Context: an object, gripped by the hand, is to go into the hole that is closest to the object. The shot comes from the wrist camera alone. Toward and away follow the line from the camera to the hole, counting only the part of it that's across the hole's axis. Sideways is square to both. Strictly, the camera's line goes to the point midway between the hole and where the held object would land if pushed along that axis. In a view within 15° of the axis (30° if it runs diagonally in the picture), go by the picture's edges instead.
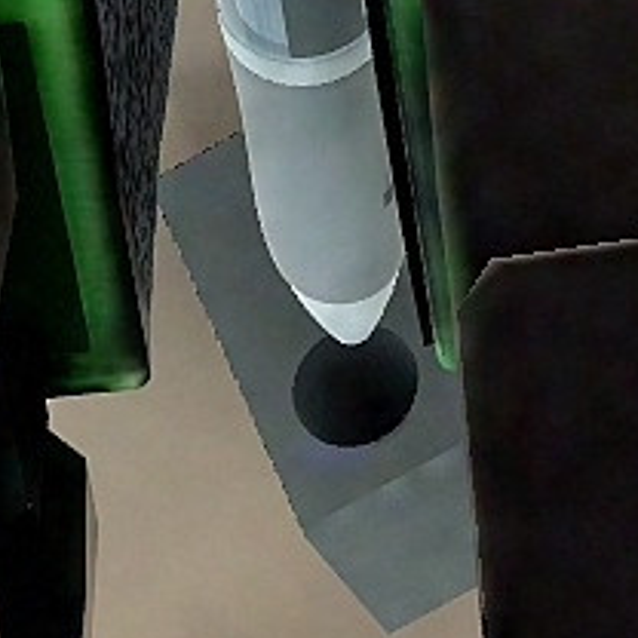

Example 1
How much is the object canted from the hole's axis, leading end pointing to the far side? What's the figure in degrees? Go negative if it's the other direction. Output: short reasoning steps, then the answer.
Leading end at (351, 325)
30 mm back along its center line: (326, 157)
If it were straight, that would be at (222, 139)
The difference has a component of 67.3 px to the near side
At about 11.53 px/mm, that's 67.3 / 11.53 = 5.8 mm
Its rear end leans asin(5.8 / 30) = 11° that way, so its leading end points to the far side
Final answer: 11
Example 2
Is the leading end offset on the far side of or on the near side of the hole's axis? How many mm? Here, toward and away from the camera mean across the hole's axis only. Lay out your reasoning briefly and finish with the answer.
Leading end at (351, 325), hole at (355, 384)
Gap along the axis ≈ 13.6 mm
Pushed straight in, it lands at (400, 396)
Its miss has a component of 36.8 px to the near side
Scale that way ≈ 10.36 px/mm
Offset = 36.8 / 10.36 = 3.6 mm
Final answer: near side, 3.6 mm
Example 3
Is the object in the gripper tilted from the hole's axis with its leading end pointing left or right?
left
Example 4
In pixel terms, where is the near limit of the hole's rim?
(389, 433)
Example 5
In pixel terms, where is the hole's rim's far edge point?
(322, 337)
